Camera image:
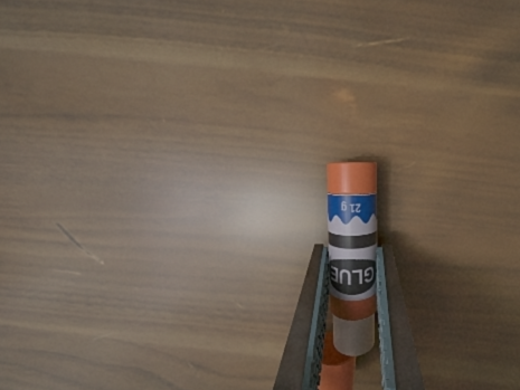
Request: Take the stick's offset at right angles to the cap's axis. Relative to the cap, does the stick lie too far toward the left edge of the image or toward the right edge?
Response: It lies too far toward the right edge.

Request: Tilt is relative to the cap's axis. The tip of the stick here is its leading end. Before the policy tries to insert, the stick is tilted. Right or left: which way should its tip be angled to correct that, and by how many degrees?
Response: Left, 4.8 degrees

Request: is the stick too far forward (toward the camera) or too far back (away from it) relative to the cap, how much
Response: too far forward, 1.5 mm

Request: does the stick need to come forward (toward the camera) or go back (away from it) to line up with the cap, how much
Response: back, 1.5 mm
